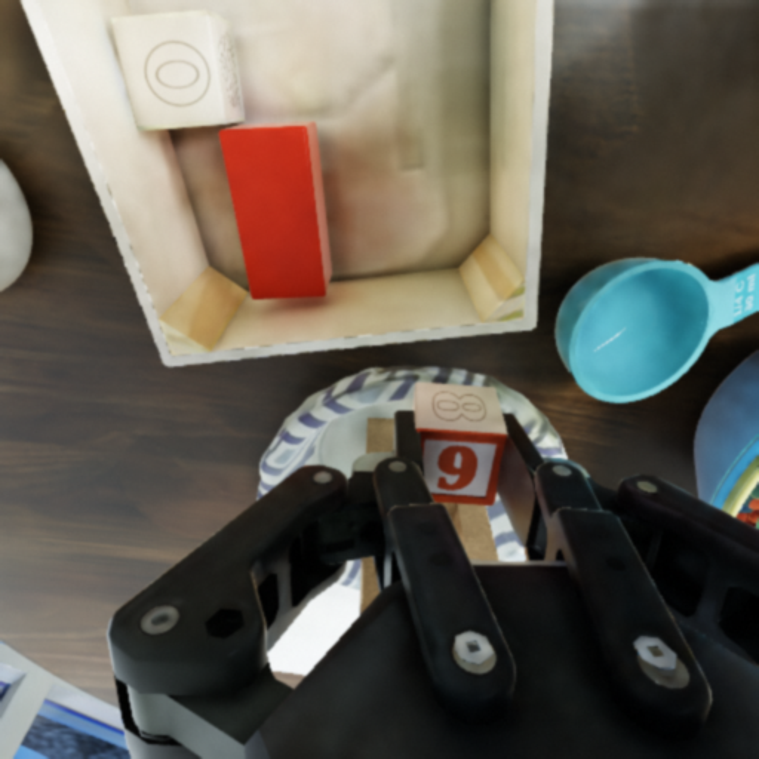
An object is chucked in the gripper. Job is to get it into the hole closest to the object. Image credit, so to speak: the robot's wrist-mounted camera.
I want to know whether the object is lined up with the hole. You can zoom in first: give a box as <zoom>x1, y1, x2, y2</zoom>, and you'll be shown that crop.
<zoom>280, 350, 570, 640</zoom>
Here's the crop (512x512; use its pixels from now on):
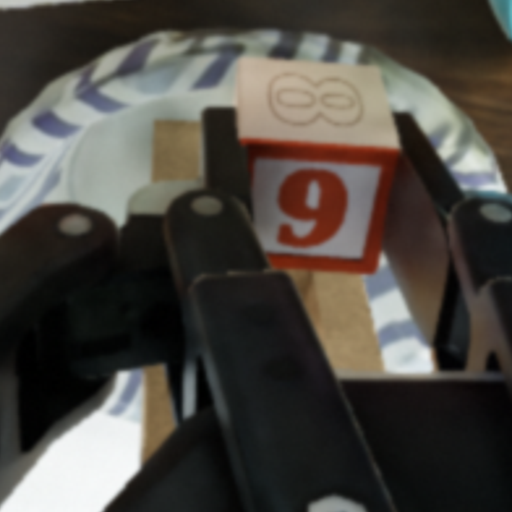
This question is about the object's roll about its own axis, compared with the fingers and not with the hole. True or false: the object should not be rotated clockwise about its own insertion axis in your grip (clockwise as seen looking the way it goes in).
True
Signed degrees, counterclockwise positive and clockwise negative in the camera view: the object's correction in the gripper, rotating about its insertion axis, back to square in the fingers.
3°
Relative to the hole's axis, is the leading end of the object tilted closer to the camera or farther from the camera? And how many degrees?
0°
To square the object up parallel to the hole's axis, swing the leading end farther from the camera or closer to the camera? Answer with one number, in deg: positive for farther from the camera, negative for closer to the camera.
0
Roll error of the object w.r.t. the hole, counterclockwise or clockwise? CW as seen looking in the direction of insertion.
Clockwise
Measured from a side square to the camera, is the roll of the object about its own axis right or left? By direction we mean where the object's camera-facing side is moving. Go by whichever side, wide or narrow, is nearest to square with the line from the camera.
Right
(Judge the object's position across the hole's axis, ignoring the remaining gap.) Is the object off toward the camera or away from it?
toward
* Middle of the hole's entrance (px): [255, 317]
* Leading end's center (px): [296, 218]
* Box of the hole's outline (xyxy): [188, 265, 332, 376]
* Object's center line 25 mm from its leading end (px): [311, 117]
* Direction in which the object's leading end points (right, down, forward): [-0.04, 0.86, 0.51]
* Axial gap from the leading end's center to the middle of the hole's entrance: 33 mm
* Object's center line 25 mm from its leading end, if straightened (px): [313, 117]
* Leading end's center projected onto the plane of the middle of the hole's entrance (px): [277, 329]
